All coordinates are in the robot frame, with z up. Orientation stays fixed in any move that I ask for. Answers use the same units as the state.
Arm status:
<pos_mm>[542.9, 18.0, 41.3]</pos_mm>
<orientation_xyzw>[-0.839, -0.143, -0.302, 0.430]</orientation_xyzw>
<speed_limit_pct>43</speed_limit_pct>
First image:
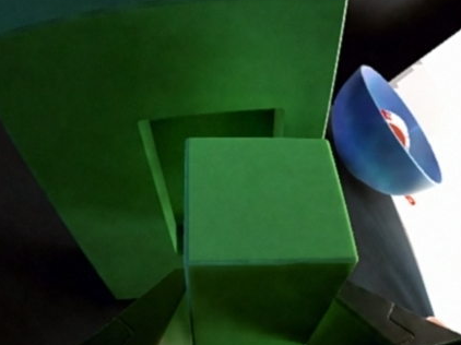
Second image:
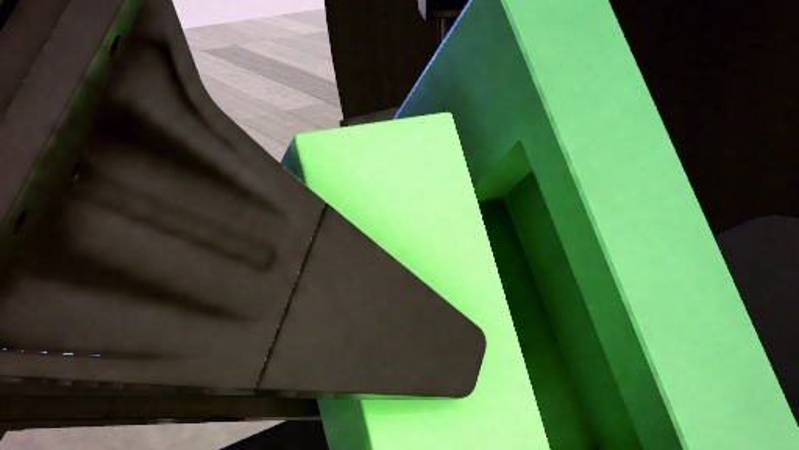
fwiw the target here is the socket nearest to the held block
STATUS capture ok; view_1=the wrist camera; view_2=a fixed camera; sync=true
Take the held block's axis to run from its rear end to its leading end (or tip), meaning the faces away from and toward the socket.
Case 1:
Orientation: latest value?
[-0.839, -0.143, -0.302, 0.430]
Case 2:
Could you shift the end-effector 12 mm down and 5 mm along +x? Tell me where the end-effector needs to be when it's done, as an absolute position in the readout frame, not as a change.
[547.9, 18.0, 29.3]
